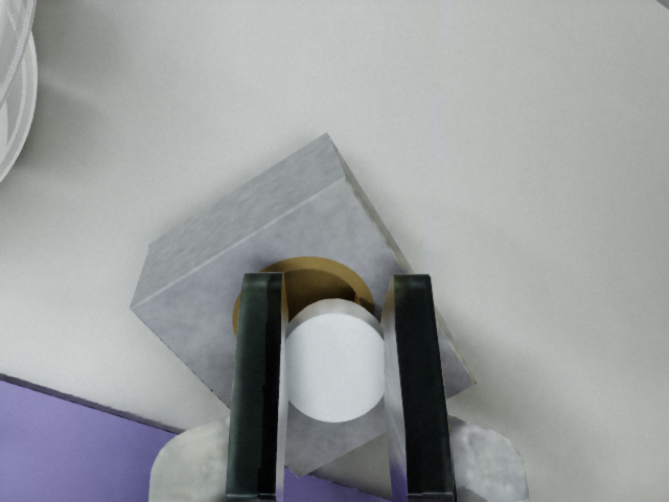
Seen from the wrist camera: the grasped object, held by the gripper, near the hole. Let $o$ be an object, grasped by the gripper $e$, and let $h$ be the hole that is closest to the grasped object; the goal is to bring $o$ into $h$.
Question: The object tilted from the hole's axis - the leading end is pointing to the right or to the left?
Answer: Right

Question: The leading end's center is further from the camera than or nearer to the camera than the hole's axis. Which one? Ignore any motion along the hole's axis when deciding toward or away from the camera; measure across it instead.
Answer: Further

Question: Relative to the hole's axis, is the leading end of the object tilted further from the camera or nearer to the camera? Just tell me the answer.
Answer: Further

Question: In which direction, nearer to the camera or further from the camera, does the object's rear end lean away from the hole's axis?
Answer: Nearer
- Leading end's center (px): [334, 346]
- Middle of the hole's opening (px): [304, 318]
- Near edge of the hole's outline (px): [295, 269]
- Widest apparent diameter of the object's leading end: 100 px
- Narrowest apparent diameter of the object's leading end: 96 px
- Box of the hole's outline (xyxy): [246, 269, 361, 364]
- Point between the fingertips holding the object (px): [334, 294]
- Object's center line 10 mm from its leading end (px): [334, 362]
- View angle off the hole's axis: 35 degrees
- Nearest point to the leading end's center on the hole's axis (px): [306, 334]
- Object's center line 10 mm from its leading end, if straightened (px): [341, 378]
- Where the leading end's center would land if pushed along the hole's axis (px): [330, 331]
